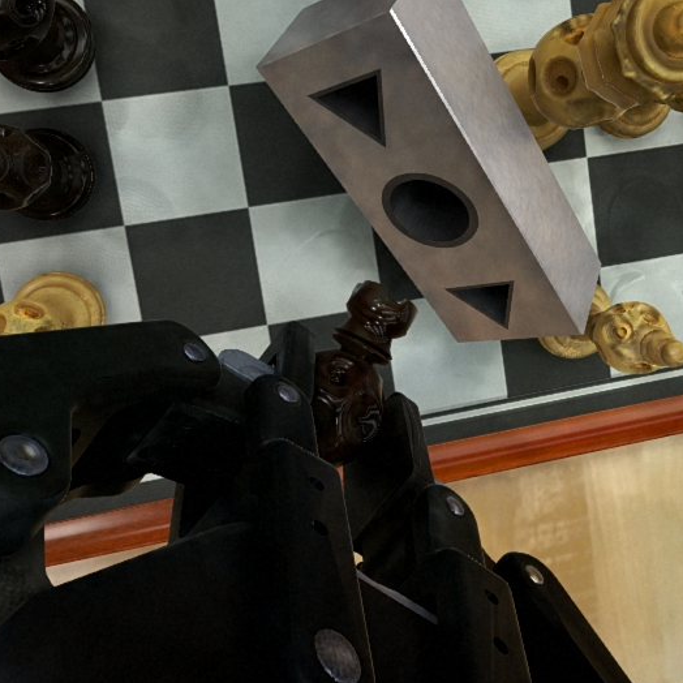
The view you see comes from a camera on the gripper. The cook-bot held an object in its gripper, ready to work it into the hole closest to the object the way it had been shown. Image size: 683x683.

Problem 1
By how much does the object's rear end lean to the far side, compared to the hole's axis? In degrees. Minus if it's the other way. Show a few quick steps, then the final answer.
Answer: If it were straight, the object would be seen about 55° from end-on
It's seen about 75° from end-on
Its rear end leans 75 - 55 = 20° to the far side, so its leading end points to the near side
Answer: 20
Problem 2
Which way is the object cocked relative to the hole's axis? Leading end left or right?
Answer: right
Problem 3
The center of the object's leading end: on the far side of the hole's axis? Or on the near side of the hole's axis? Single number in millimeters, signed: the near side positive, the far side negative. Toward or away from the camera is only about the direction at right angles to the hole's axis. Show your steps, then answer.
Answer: Leading end at x=388, y=295, hole at x=428, y=211
Gap along the axis ≈ 29.5 mm
Pushed straight in, it lands at x=427, y=212
Its miss has a component of 1.4 px to the far side
Scale that way ≈ 2.53 px/mm
Offset = 1.4 / 2.53 = 0.6 mm
Answer: -0.6
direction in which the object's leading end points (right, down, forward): [0.45, -0.85, 0.28]
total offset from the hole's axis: 0.6 mm
